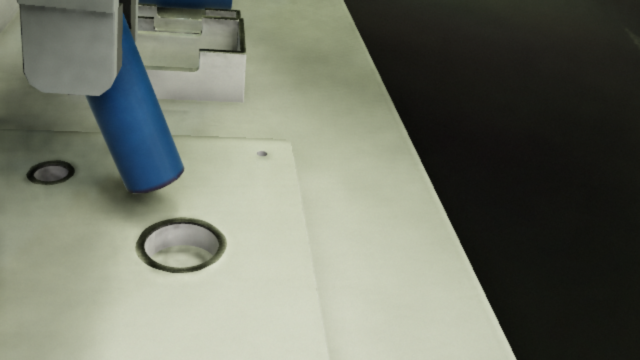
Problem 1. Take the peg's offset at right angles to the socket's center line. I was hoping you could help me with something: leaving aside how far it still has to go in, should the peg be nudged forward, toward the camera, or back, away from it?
forward

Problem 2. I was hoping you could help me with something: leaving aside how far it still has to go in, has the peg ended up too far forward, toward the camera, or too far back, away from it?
back

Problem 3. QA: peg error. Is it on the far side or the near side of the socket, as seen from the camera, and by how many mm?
Far side, 13.1 mm

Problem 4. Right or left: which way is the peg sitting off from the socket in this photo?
left

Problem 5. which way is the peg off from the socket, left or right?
left

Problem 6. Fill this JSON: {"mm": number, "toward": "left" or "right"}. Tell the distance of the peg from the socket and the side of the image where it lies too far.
{"mm": 6.2, "toward": "left"}

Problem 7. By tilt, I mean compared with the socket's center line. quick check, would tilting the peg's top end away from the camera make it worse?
yes

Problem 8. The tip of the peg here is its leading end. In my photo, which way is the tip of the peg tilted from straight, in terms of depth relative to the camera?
Toward the camera

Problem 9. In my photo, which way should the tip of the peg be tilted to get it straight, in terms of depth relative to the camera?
Away from the camera

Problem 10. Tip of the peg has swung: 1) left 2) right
2

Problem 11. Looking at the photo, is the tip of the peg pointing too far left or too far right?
It's pointing too far right.
